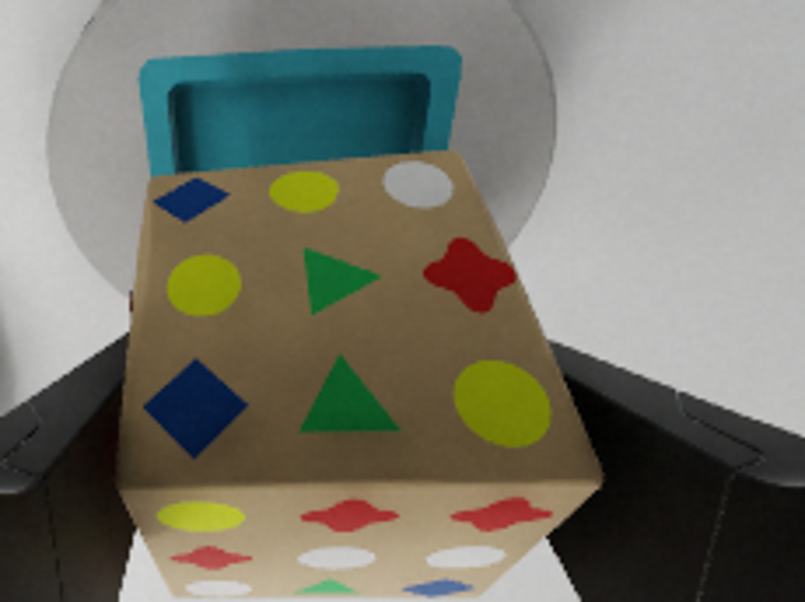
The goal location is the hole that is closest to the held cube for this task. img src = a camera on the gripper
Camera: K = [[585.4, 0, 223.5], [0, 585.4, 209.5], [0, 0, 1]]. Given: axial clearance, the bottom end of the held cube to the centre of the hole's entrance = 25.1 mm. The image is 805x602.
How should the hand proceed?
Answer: Tilt the held cube's tail end 8 degrees towards the camera, pivoting on its leading end. Turn it 3 degrees clockwise, as seen from its tail end. Move the held cube 0.8 mm towards the camera. Then slide it straight in.

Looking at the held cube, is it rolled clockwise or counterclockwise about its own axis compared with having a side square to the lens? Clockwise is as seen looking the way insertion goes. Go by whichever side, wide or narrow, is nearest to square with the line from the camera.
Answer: Clockwise

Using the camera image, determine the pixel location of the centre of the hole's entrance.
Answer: [295, 187]

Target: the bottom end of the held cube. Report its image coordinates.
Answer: [303, 258]

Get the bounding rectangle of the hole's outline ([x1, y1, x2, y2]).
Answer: [160, 67, 434, 279]

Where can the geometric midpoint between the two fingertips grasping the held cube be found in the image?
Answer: [304, 348]

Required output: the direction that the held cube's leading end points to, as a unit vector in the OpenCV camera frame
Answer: [0.01, -0.71, 0.70]

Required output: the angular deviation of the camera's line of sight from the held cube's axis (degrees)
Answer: 50

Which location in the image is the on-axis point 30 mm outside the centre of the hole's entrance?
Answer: [306, 271]

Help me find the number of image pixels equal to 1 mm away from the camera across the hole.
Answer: 3.3

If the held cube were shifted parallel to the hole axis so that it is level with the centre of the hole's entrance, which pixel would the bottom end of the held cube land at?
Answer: [294, 190]
